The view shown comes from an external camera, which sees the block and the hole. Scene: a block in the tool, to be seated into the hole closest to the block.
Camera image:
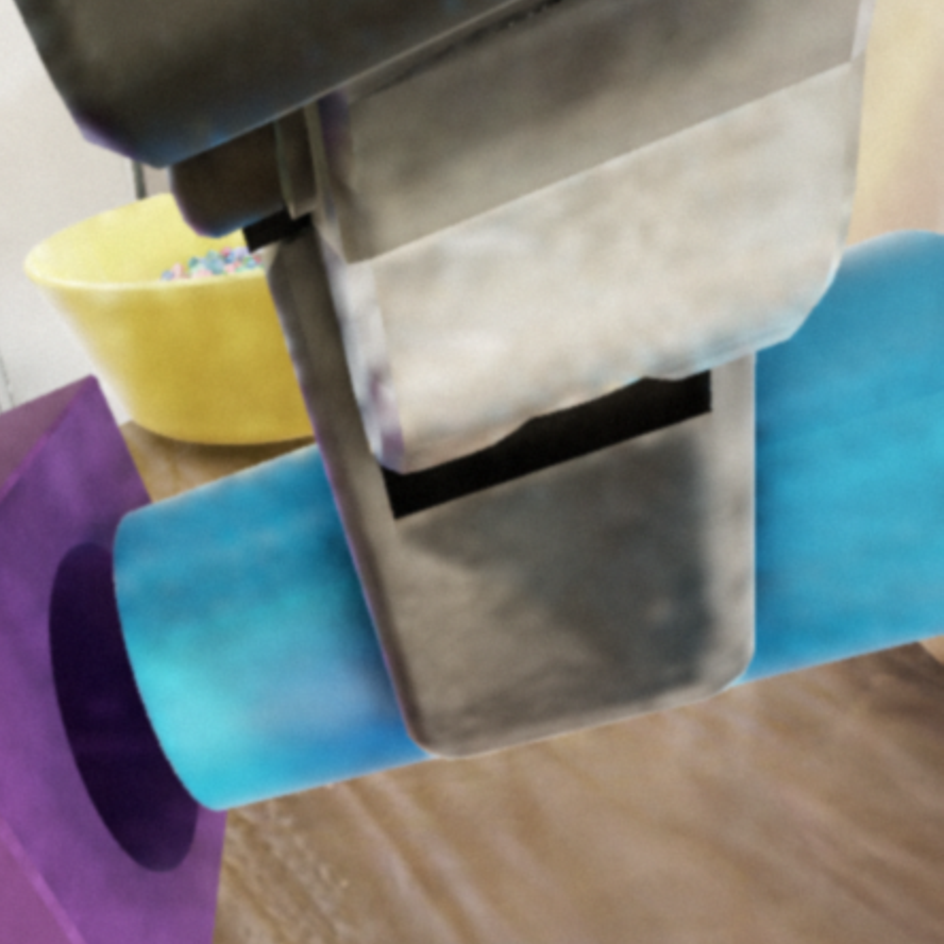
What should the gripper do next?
Swing the block's tail end 4° toward the camera, pivoting on its leading end. Shift the block 2.9 mm down in the image and 1.6 mm toward the camera. Then slide it straight in.
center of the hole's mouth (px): (134, 703)
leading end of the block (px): (175, 661)
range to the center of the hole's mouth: 8.1 cm
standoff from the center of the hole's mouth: 4.5 mm
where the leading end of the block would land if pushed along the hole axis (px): (132, 673)
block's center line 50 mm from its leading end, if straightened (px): (797, 485)
